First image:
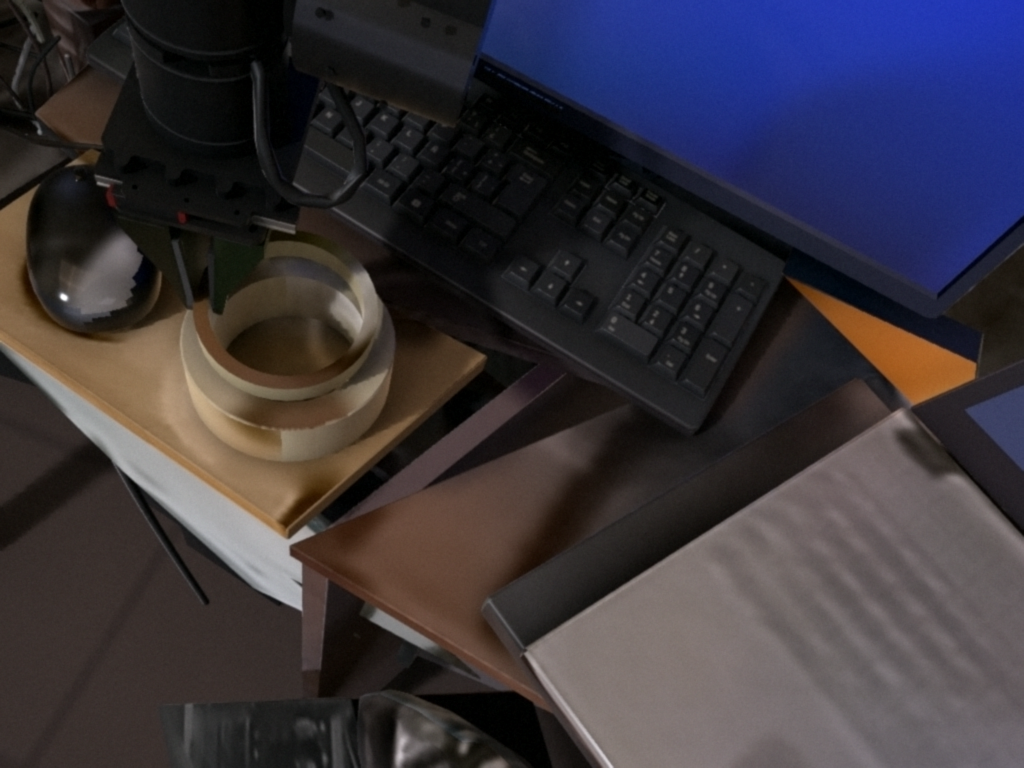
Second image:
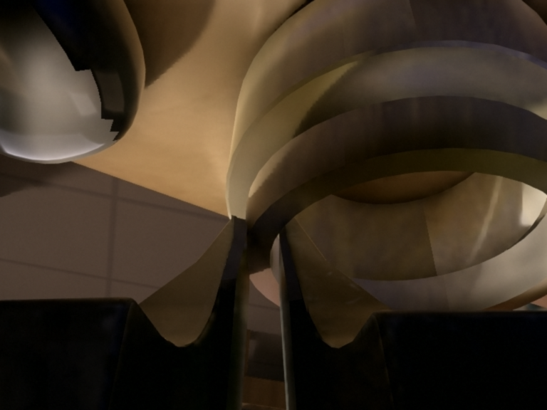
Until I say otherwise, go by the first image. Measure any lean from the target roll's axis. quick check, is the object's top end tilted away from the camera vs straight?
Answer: no
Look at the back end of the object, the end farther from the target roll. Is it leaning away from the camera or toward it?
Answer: Toward it
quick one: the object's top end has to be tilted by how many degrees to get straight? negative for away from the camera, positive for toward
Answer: -7°
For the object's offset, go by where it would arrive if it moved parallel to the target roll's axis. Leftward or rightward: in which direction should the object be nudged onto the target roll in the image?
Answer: Rightward
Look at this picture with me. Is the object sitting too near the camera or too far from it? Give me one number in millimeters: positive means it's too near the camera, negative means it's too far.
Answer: -5.5 mm
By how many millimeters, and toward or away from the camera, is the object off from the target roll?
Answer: 5.5 mm away from the camera.
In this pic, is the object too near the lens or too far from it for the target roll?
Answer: Too far
